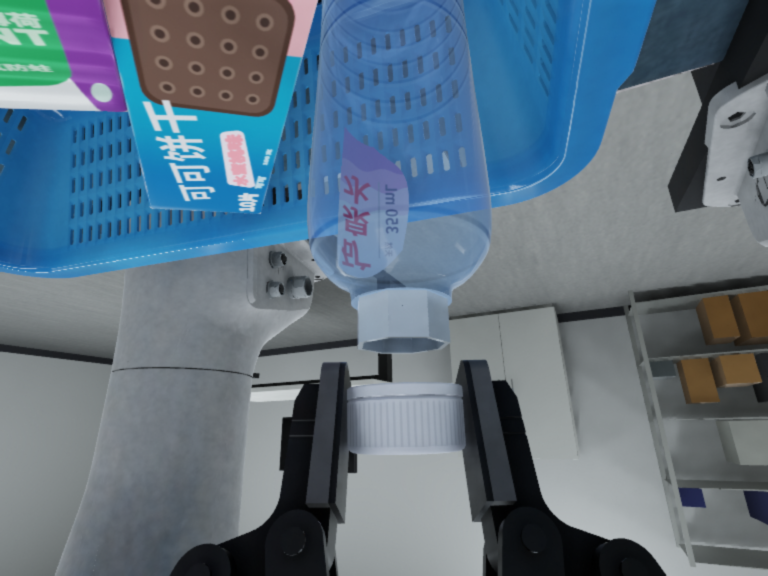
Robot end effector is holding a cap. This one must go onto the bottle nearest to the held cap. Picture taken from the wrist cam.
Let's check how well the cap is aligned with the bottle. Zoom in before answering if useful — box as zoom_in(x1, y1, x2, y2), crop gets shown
zoom_in(300, 300, 460, 460)
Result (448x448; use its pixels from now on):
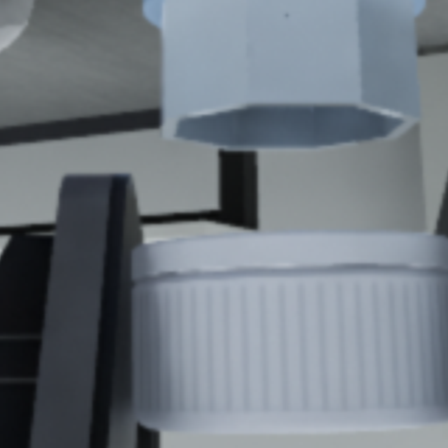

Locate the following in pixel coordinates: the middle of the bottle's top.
(287, 129)

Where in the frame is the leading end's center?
(291, 246)

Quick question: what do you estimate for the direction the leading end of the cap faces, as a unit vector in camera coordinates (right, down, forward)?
[-0.02, -0.95, 0.32]

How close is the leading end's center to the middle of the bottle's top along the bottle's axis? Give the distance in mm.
11.4 mm

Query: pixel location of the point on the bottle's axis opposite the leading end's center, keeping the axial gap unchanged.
(291, 242)

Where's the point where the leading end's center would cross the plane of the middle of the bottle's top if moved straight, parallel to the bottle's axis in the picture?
(287, 136)

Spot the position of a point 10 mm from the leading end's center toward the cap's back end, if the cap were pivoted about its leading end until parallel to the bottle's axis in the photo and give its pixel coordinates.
(295, 348)

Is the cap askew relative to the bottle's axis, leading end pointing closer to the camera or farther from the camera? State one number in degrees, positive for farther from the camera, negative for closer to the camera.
0

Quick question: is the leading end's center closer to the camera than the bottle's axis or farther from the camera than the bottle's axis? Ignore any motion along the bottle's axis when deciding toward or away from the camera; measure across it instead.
Farther
